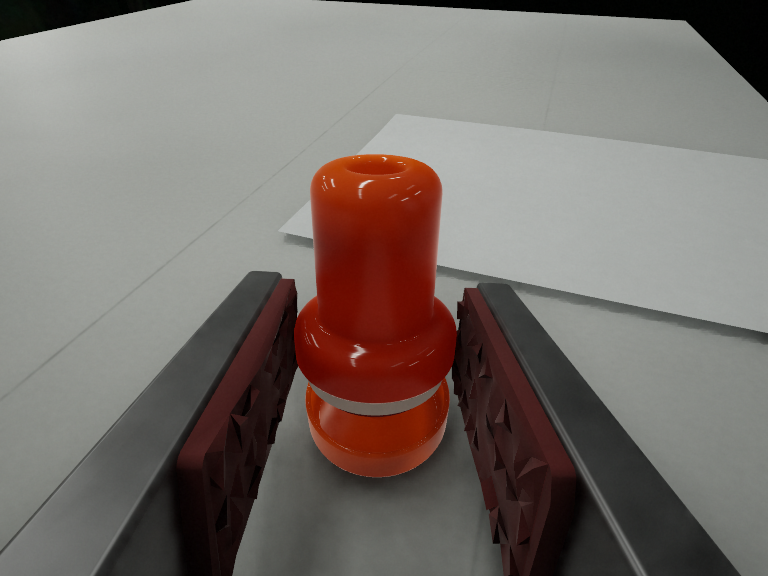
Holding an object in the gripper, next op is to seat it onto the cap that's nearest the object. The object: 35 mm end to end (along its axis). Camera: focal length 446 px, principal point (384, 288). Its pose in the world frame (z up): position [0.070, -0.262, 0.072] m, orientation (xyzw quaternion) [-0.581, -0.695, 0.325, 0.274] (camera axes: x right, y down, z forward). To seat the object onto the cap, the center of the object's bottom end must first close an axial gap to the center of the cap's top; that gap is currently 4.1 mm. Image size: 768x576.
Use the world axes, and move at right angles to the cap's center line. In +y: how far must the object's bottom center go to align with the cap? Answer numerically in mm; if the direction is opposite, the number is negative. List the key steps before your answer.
Move right ≈ 0.4 mm, along [-0.20, 0.98, 0.00]
Move away from the camera ≈ -0.4 mm, along [-0.98, -0.20, 0.00]
y: 0.4 × 0.98 + -0.4 × -0.2 = 0.5 mm
Answer: 0.5
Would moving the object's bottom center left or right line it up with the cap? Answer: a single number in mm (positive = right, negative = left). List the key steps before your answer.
Bottom at (375, 373), cap at (377, 390)
Gap along the axis ≈ 4.1 mm
Pushed straight on, it lands at (375, 388)
Its miss has a component of 2.1 px left
Scale that way ≈ 5.68 px/mm
Offset = 2.1 / 5.68 = 0.4 mm
Answer: 0.4
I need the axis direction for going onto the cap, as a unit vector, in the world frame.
[0.00, 0.00, -1.00]
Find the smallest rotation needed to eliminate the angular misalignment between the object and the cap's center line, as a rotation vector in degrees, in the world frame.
[-1, 10, 0]
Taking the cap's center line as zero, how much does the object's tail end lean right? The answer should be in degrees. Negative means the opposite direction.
1
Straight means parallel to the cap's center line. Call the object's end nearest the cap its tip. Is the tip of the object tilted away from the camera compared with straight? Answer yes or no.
no
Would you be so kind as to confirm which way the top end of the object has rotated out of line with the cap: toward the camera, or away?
Away
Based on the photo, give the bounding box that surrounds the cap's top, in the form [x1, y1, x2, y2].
[304, 337, 449, 456]
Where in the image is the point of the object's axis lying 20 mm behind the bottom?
(375, 269)
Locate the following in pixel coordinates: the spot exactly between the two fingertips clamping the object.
(377, 328)
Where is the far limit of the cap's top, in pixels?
(376, 337)
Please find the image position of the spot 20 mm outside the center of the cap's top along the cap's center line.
(376, 305)
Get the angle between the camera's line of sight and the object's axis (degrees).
49
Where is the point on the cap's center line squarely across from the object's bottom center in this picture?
(377, 375)
